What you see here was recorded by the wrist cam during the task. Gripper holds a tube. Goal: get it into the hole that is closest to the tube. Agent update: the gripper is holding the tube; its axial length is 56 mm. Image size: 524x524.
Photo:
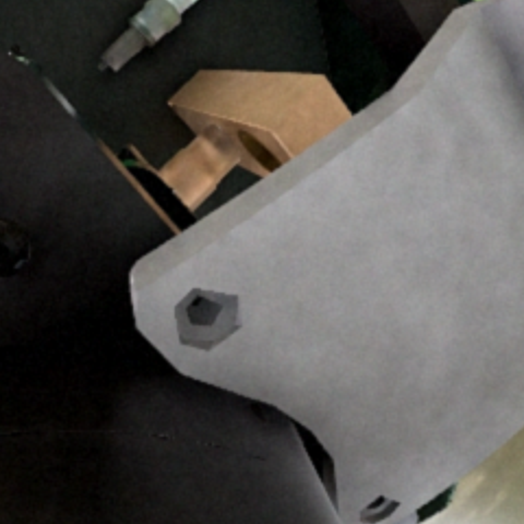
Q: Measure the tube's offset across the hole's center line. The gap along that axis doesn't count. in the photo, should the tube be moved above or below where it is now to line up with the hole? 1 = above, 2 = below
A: 2

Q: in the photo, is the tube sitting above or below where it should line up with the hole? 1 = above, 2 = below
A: 1
